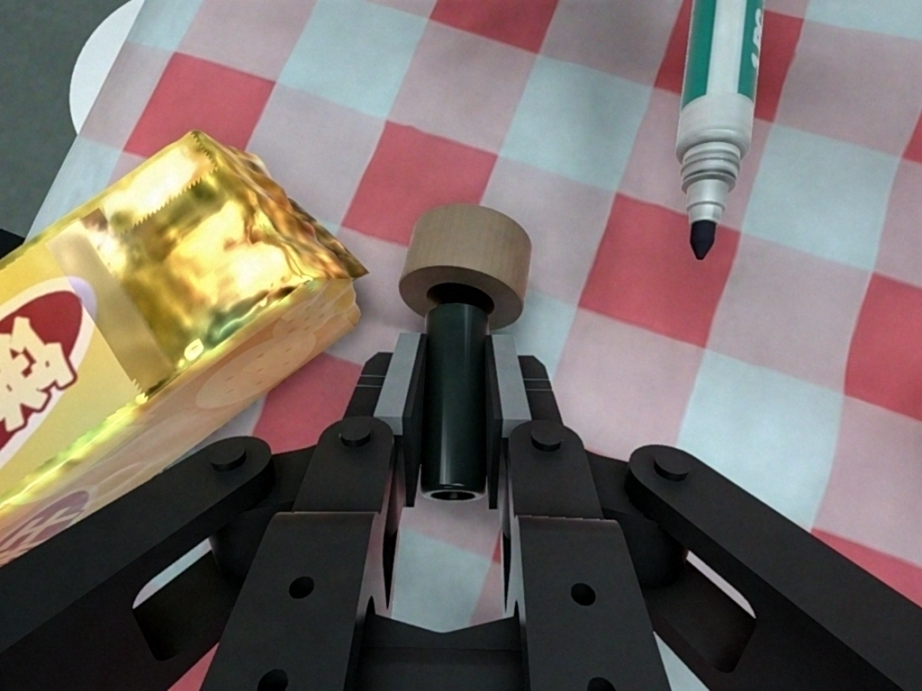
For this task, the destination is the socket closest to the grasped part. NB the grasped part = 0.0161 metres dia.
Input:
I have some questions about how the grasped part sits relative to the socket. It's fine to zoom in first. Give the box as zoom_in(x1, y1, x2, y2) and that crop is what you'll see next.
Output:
zoom_in(250, 200, 600, 550)
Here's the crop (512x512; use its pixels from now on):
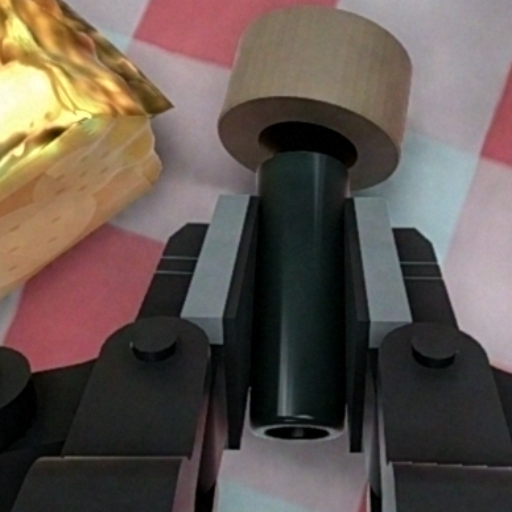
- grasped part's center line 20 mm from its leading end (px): [300, 281]
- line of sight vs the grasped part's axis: 58°
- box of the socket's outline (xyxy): [257, 121, 357, 174]

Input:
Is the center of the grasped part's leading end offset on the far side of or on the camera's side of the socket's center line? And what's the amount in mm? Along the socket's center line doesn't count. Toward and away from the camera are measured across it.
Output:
0.2 mm to the far side
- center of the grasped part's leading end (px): [302, 175]
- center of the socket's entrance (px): [307, 149]

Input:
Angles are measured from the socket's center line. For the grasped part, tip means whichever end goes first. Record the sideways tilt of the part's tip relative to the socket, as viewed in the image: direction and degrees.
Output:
Left, 9°

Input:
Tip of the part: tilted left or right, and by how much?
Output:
Left by 9°
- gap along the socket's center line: 5.1 mm
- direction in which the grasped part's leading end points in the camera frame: [0.02, -0.88, 0.48]
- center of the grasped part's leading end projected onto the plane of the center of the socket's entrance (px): [307, 150]

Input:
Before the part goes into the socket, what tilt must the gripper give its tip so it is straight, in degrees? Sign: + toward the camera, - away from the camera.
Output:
+5°

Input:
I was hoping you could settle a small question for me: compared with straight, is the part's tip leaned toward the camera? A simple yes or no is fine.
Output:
No
